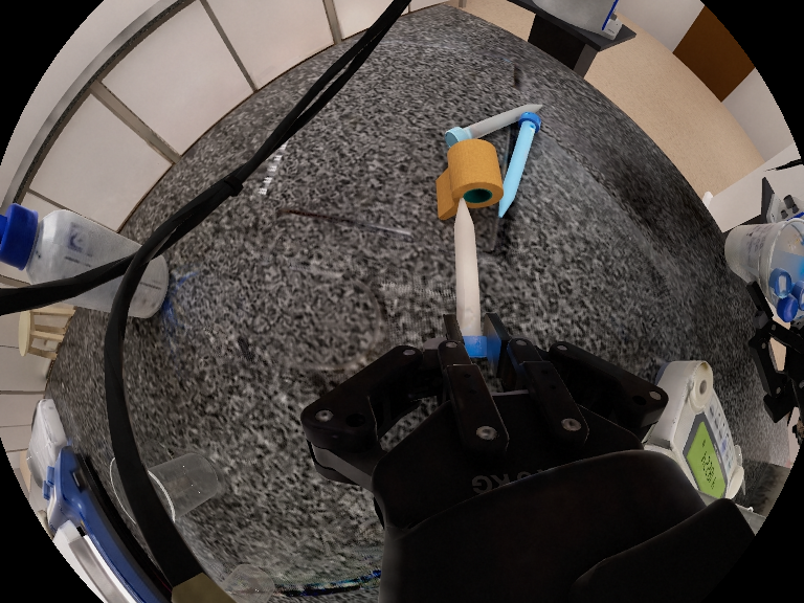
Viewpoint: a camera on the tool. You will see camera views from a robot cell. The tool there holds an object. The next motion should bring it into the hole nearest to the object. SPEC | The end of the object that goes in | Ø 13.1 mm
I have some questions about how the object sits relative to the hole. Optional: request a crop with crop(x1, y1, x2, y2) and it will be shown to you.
crop(390, 150, 500, 260)
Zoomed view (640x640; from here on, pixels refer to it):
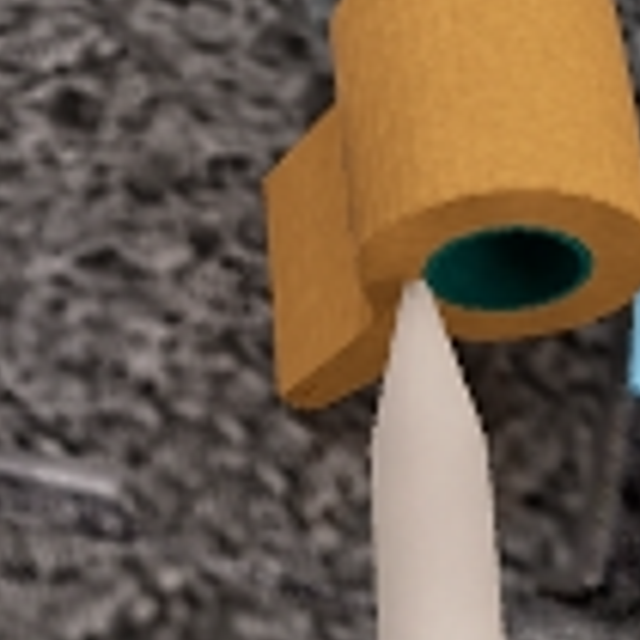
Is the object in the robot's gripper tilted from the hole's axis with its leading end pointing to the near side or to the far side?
far side
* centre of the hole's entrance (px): (508, 270)
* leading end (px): (415, 288)
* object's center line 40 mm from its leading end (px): (438, 592)
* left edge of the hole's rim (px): (432, 276)
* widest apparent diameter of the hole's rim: 150 px
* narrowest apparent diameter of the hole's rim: 73 px
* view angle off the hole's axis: 61°
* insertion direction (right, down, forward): [-0.01, -0.99, 0.16]
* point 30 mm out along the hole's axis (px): (534, 501)
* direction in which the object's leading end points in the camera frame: [0.02, -0.97, 0.25]
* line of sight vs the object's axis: 56°
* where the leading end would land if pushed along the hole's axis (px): (414, 275)
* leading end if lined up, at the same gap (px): (510, 283)
